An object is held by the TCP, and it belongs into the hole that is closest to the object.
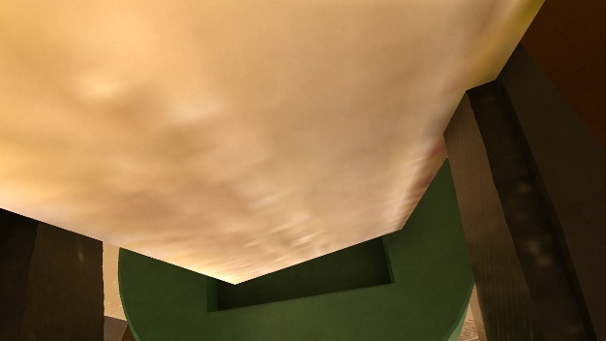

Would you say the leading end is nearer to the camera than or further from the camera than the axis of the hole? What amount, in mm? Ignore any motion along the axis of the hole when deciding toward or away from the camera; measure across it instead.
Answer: 3.1 mm further
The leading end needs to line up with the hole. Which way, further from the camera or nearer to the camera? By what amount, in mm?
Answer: 3.1 mm nearer
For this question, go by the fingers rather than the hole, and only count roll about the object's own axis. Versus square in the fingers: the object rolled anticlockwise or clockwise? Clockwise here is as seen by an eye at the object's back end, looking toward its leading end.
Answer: anticlockwise
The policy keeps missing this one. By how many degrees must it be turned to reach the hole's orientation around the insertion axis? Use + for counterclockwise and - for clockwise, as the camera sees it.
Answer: -9°
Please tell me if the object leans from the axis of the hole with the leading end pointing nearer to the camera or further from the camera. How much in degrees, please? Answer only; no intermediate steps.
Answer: 21° further
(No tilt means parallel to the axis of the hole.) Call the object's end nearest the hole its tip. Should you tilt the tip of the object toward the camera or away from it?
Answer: toward
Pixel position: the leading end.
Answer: x=297, y=194
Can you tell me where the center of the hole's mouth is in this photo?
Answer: x=292, y=233
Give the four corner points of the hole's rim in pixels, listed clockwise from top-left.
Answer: x=203, y=190, x=369, y=161, x=395, y=282, x=207, y=312
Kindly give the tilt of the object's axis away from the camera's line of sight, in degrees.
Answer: 13
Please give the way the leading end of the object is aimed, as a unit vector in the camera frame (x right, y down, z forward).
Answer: [0.07, 0.18, 0.98]
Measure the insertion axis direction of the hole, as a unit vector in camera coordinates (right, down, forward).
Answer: [0.13, 0.51, 0.85]
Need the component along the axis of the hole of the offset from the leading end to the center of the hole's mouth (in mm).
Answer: 13.8
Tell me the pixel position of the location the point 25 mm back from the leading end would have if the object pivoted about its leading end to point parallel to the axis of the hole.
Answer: x=283, y=137
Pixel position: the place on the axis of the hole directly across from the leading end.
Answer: x=285, y=208
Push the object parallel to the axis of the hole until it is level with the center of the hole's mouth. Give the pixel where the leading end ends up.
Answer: x=304, y=220
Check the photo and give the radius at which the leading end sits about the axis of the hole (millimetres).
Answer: 5.2
